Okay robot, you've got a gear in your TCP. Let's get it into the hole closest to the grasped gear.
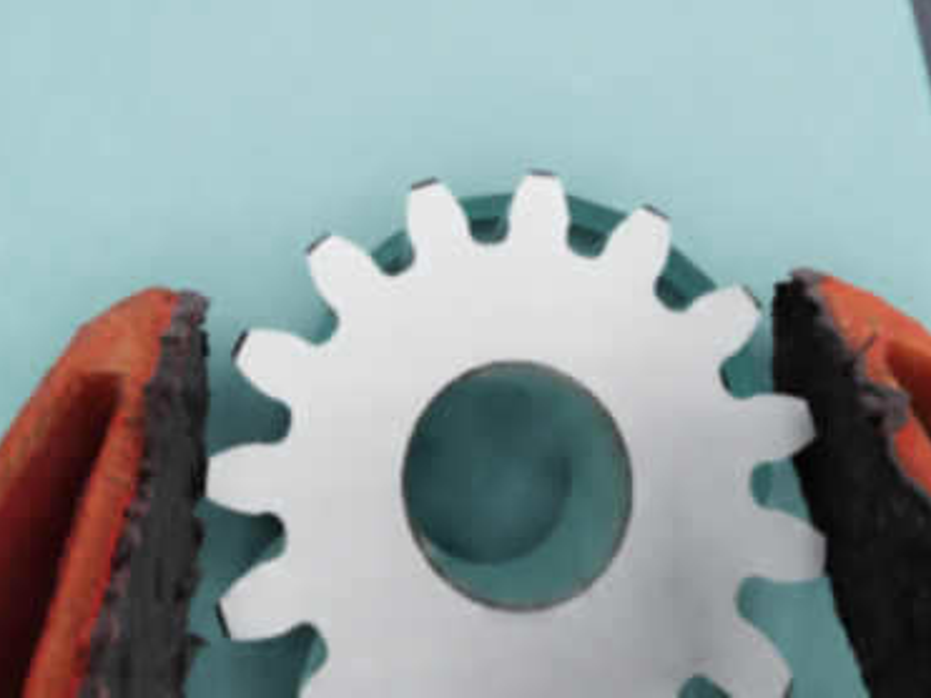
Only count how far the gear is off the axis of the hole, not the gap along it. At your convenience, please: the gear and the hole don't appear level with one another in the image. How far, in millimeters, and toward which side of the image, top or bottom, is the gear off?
Toward the bottom, 3 mm

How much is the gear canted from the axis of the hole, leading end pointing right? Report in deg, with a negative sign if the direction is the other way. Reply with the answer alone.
-4

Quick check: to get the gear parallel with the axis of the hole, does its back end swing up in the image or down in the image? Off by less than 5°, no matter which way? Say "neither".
neither
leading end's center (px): [485, 469]
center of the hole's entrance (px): [532, 426]
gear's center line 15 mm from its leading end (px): [502, 475]
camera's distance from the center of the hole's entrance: 11.7 cm
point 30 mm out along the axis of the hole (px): [555, 433]

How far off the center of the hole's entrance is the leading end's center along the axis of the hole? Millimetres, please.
Can't tell exactly when looking along the axis: probably 0 to 12 mm. A side view would help.
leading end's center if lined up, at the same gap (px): [534, 427]
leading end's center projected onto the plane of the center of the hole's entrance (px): [484, 467]
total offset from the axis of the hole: 6 mm
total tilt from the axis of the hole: 4°
